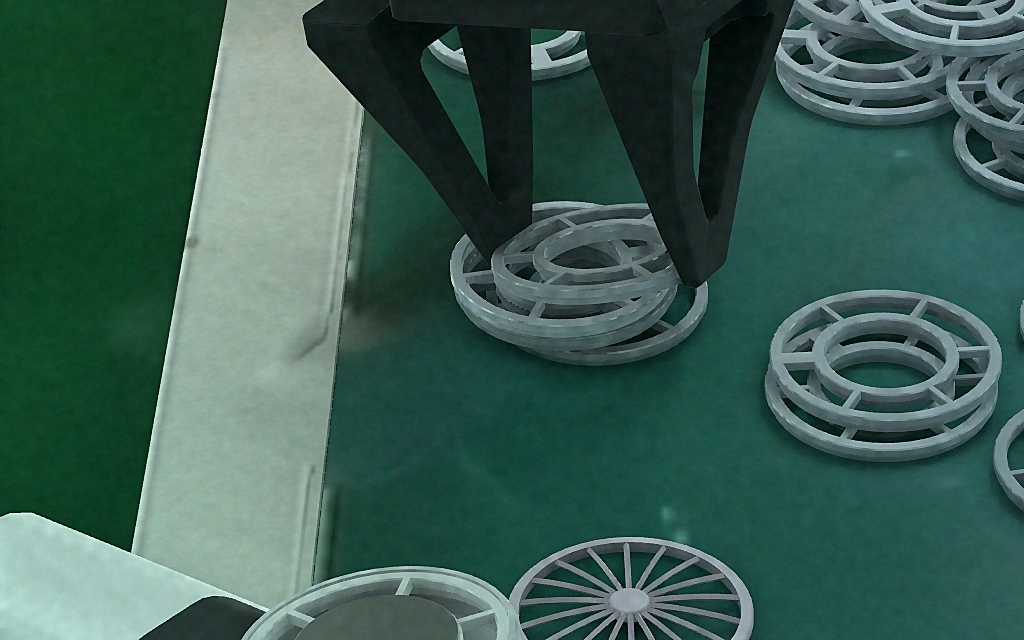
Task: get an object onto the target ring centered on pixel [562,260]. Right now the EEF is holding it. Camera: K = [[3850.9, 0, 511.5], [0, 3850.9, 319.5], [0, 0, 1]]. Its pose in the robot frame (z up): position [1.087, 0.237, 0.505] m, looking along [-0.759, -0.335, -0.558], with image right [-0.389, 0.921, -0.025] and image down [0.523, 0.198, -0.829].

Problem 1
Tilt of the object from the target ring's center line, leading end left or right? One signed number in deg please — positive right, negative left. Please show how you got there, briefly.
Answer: Leading end at (606, 263)
10 mm back along its center line: (601, 222)
If it were straight, that would be at (606, 226)
The difference has a component of 5.0 px left
At about 4.38 px/mm, that's 5.0 / 4.38 = 1.1 mm
Its tail end leans asin(1.1 / 10) = 6° that way, so its leading end points right
Final answer: +6
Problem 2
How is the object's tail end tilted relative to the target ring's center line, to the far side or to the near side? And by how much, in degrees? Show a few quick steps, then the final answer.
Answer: If it were straight, the object would be seen about 57° from end-on
It's seen about 69° from end-on
Its tail end leans 69 - 57 = 12° to the far side, so its leading end points to the near side
Final answer: 12 degrees to the far side
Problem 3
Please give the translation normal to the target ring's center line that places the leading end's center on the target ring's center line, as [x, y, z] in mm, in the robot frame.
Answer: [-8.2, -14.6, 0.0]
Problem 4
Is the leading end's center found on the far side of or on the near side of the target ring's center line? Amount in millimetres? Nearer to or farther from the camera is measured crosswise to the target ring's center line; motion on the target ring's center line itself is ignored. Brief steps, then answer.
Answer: Leading end at (606, 263), target ring at (562, 260)
Gap along the axis ≈ 7.7 mm
Pushed straight on, it lands at (607, 291)
Its miss has a component of 31.2 px to the near side
Scale that way ≈ 2.36 px/mm
Offset = 31.2 / 2.36 = 13.2 mm
Final answer: 13.2 mm to the near side
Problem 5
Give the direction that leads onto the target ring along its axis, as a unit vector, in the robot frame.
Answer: [0.00, 0.00, -1.00]
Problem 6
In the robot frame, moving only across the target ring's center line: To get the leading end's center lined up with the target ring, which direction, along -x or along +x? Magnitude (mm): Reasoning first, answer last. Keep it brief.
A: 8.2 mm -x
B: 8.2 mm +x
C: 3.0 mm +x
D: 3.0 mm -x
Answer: Move right ≈ -10.3 mm, along [-0.38, 0.92, 0.00]
Move to the far side ≈ 13.2 mm, along [-0.92, -0.38, 0.00]
x: -10.3 × -0.38 + 13.2 × -0.92 = -8.2 mm
Final answer: A
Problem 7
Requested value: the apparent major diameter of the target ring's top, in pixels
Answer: 226
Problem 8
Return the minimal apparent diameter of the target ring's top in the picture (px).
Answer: 122
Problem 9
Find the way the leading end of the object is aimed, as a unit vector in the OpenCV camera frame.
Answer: [0.14, 0.92, 0.37]
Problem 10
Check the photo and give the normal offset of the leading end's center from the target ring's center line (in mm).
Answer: 16.8
